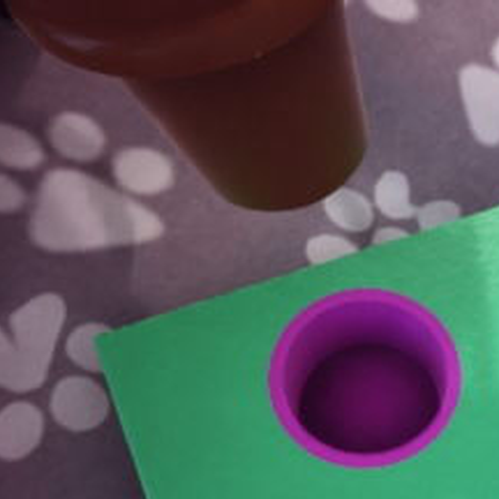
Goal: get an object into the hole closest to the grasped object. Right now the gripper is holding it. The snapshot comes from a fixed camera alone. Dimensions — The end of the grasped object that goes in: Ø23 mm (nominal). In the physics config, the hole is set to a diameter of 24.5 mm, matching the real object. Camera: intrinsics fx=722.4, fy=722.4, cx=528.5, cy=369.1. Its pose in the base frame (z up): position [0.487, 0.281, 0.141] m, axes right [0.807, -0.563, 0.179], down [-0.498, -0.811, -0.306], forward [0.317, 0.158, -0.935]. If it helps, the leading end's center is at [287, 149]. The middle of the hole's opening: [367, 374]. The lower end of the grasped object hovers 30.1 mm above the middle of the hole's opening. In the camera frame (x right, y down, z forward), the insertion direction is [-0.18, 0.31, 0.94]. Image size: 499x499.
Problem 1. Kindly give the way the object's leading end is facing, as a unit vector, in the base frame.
[0.11, -0.19, -0.98]
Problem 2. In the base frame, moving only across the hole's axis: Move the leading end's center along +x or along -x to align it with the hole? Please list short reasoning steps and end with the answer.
Move right ≈ 5.1 mm, along [0.93, -0.36, 0.00]
Move to the far side ≈ -19.9 mm, along [0.36, 0.93, 0.00]
x: 5.1 × 0.93 + -19.9 × 0.36 = -2.4 mm
Answer: -x
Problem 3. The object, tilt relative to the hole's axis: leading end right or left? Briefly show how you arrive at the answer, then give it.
Leading end at [287, 149]
20 mm back along its center line: [218, 5]
If it were straight, that would be at [259, 23]
The difference has a component of 38.1 px left
At about 11.25 px/mm, that's 38.1 / 11.25 = 3.4 mm
Its top leans asin(3.4 / 20) = 10° that way, so its leading end points right
Answer: Right
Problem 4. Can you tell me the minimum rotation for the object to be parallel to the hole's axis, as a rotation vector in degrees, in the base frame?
[11, 6, 0]
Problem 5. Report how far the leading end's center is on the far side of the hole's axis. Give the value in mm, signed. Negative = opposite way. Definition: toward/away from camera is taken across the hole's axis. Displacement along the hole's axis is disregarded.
+19.9
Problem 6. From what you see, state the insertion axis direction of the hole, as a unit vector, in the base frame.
[0.00, 0.00, -1.00]
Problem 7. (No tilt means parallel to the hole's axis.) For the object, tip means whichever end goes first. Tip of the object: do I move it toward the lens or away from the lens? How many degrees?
Away from the lens, 8°
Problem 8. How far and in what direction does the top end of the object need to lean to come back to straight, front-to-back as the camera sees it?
8° toward the camera
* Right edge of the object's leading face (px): [370, 132]
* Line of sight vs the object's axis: 44°
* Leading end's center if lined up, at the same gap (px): [359, 295]
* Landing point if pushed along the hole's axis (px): [313, 262]
